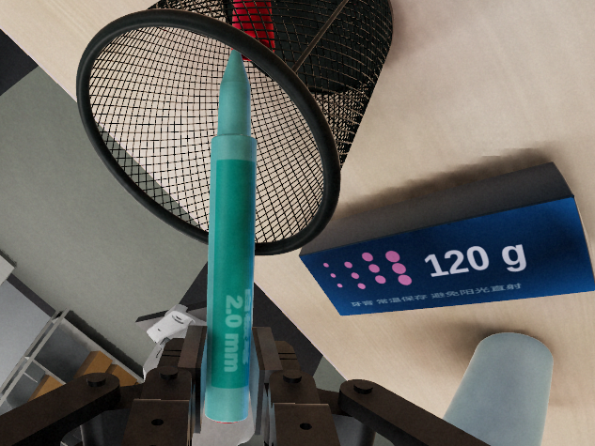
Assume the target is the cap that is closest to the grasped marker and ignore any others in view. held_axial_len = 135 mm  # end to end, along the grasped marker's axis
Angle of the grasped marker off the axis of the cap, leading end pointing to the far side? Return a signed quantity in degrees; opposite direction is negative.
-11

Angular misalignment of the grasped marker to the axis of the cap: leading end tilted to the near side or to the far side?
near side

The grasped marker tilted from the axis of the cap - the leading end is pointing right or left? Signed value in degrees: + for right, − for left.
1

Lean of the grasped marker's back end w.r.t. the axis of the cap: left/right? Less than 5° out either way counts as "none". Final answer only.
none

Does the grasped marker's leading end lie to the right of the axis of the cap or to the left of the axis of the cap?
left

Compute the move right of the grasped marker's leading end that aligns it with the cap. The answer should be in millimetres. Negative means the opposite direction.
6.5

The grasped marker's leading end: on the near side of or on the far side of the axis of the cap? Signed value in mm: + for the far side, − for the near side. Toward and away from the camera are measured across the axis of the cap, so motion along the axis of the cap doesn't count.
-4.8
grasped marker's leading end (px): (235, 50)
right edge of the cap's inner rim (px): (271, 50)
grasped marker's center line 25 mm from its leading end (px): (234, 112)
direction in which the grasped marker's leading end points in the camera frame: [0.02, -0.99, -0.11]
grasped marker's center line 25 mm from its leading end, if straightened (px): (235, 107)
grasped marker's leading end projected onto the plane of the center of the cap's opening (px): (235, 42)
